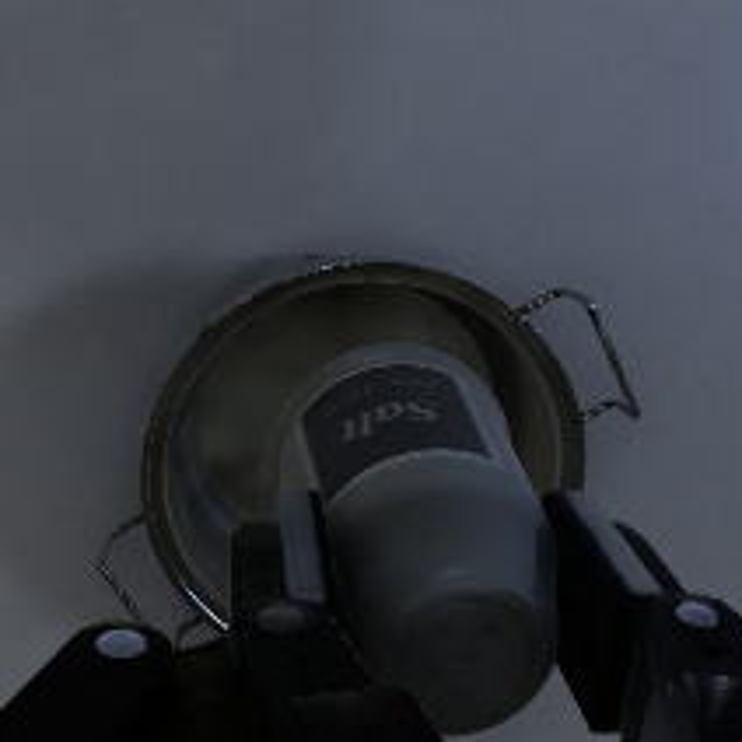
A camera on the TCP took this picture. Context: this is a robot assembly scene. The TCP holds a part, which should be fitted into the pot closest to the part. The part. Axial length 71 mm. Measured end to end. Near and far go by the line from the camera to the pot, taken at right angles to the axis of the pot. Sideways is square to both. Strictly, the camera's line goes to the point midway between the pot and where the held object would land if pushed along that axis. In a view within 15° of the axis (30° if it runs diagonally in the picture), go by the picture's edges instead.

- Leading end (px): [389, 456]
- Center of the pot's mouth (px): [368, 486]
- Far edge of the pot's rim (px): [427, 656]
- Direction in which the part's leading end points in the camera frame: [0.00, -0.39, 0.92]
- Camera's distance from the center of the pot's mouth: 24.2 cm
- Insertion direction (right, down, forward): [-0.01, -0.39, 0.92]
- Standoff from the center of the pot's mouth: 27 mm
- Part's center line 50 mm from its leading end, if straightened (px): [437, 584]
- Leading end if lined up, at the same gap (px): [386, 542]

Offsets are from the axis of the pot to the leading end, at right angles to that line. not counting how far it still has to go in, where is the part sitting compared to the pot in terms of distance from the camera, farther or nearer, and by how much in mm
nearer, 17 mm

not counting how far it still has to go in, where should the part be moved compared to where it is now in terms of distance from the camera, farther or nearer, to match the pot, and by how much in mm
farther, 17 mm

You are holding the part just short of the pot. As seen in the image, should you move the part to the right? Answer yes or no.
No

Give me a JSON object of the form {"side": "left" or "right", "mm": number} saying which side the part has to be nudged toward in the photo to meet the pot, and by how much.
{"side": "left", "mm": 6}
